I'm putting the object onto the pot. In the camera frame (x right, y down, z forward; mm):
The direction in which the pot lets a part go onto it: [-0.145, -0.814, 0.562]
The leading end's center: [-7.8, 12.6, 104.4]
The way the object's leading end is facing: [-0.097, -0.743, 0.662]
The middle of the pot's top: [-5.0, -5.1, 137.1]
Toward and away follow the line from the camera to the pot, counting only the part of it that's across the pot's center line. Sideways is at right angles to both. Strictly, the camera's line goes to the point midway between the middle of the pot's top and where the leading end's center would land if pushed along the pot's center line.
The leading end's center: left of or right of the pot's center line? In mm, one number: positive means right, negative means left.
-7
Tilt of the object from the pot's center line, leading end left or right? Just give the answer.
Right
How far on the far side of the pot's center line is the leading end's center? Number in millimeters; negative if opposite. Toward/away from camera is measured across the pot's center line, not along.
-17
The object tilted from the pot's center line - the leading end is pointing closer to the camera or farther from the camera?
Farther
